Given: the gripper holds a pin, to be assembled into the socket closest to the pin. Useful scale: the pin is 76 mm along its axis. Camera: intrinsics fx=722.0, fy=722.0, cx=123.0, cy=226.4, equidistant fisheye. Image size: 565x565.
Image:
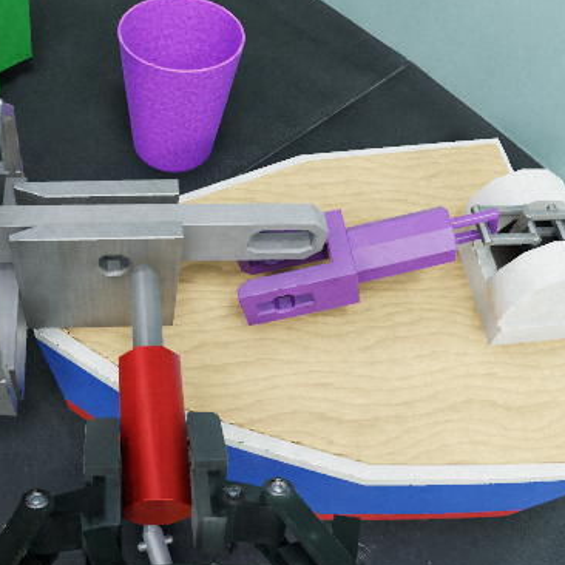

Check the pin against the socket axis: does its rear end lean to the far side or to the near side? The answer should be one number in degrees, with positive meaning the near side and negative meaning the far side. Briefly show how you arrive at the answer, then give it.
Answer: Leading end at [143, 267]
50 mm back along its center line: [151, 417]
If it were straight, that would be at [150, 428]
The difference has a component of 9.2 px to the near side
At about 1.43 px/mm, that's 9.2 / 1.43 = 6.4 mm
Its rear end leans asin(6.4 / 50) = 7° that way, so its leading end points to the far side
So: 7
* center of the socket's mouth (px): [114, 264]
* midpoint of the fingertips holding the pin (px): [153, 446]
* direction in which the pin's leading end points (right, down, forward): [-0.03, -0.71, 0.70]
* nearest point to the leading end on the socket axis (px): [114, 273]
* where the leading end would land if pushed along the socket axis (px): [143, 259]
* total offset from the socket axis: 9.0 mm
